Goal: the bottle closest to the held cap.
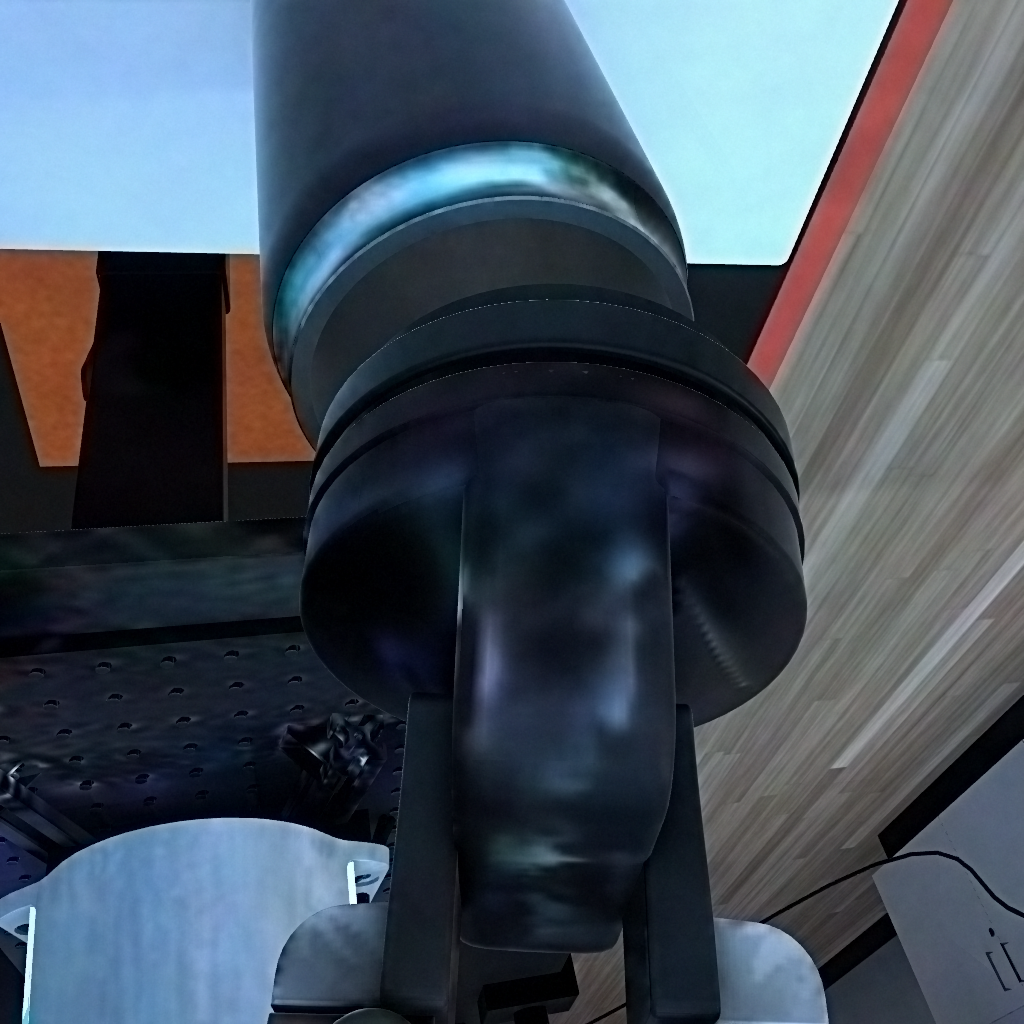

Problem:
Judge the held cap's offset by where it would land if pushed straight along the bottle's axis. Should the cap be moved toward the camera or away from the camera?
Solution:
away from the camera
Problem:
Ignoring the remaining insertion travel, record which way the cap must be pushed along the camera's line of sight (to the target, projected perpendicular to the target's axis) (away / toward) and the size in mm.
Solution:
Away, 4.1 mm
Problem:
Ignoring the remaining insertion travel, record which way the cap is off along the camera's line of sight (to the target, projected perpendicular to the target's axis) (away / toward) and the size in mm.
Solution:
Toward, 4.1 mm
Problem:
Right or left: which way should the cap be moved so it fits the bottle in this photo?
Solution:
left
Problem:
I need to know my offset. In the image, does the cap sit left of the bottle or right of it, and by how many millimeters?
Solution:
Right of it, 6.1 mm
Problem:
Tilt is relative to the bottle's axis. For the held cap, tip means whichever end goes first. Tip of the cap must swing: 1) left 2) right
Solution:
1
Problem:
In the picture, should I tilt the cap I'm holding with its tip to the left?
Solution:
Yes
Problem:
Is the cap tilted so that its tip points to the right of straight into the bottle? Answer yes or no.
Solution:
yes
